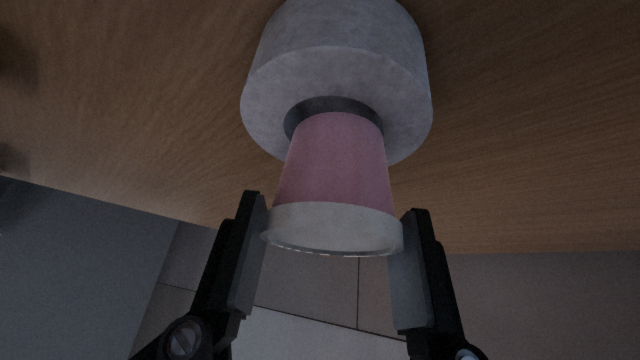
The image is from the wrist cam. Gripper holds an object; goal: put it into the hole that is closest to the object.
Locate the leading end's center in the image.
(337, 143)

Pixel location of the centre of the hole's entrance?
(332, 133)

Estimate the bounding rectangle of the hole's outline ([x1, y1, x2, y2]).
[283, 95, 384, 159]

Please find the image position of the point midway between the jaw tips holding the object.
(331, 214)

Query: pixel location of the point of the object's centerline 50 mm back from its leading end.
(330, 245)

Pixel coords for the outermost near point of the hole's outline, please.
(335, 95)

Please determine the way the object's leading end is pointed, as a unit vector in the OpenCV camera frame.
[0.09, -0.90, 0.44]

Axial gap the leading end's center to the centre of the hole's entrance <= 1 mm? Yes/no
no

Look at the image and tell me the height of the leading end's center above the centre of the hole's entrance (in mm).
4.8 mm

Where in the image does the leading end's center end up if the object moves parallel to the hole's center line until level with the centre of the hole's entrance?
(337, 135)

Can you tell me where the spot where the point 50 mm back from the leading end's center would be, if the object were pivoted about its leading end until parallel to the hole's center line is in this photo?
(328, 245)

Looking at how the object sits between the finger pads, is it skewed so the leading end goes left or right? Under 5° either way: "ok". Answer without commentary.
ok
